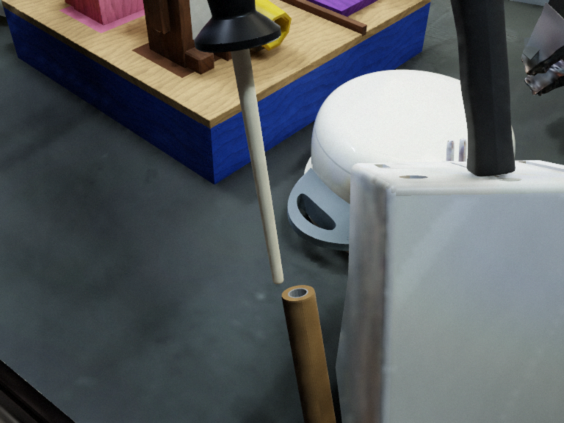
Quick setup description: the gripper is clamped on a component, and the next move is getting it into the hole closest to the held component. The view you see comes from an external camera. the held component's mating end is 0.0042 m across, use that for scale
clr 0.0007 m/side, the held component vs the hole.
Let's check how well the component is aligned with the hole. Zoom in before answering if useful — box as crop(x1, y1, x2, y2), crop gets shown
crop(210, 190, 340, 320)
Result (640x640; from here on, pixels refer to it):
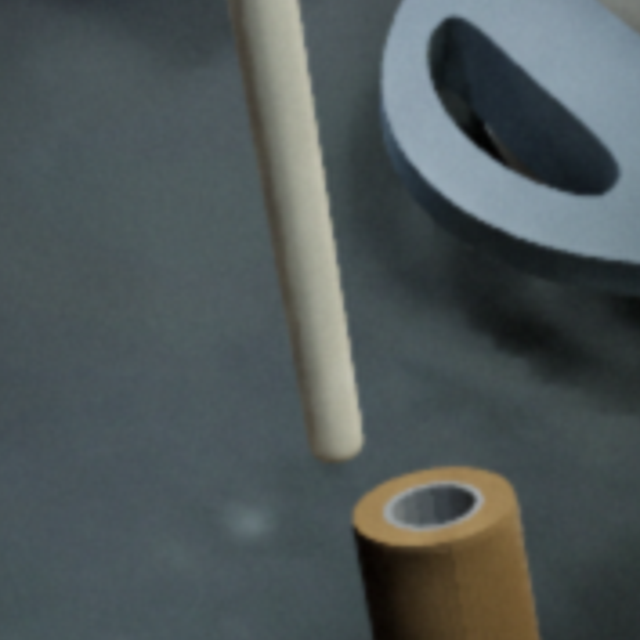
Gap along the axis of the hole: 3 mm
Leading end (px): [337, 453]
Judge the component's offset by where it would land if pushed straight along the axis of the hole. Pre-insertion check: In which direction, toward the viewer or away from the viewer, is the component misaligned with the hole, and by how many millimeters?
Away from the viewer, 5 mm
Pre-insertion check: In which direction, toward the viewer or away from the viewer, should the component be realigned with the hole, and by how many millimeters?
Toward the viewer, 5 mm
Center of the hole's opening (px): [433, 505]
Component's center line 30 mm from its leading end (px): [269, 46]
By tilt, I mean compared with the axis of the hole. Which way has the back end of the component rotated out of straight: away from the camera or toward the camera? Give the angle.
Toward the camera, 6°
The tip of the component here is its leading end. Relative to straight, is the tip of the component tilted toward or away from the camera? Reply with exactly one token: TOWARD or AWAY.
AWAY
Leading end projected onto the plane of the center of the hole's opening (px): [344, 488]
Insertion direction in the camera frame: [0.16, 0.93, 0.34]
